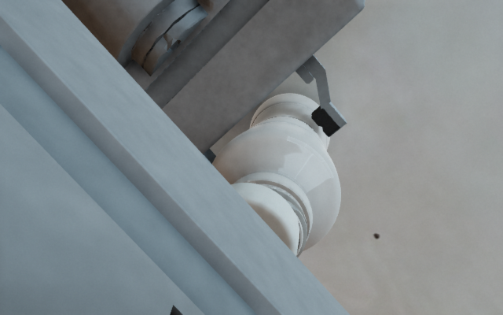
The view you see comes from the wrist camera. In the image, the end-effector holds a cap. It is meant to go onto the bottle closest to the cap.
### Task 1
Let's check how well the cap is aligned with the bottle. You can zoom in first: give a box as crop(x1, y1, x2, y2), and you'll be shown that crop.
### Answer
crop(160, 110, 350, 300)
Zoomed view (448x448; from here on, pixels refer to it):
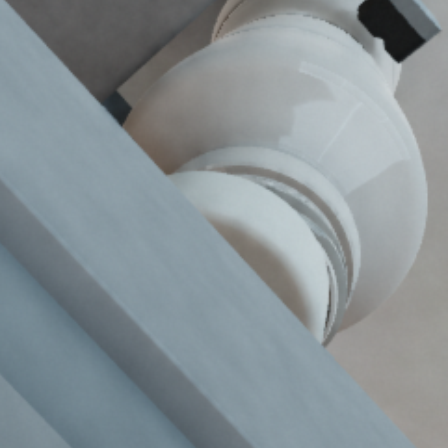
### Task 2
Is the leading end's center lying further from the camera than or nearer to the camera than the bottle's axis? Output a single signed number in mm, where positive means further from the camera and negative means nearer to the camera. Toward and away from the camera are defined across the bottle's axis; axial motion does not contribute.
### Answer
-2.7
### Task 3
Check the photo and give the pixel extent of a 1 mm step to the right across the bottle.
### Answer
6.0
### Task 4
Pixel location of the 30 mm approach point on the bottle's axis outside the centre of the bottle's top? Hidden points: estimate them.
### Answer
(204, 406)
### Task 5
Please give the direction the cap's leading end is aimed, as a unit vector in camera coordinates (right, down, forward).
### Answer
[0.18, -0.29, 0.94]
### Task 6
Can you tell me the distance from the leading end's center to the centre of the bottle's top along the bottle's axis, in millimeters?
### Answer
3.2
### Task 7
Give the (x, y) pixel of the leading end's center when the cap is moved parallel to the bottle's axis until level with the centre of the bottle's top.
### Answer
(212, 272)
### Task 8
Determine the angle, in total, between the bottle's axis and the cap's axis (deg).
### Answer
1
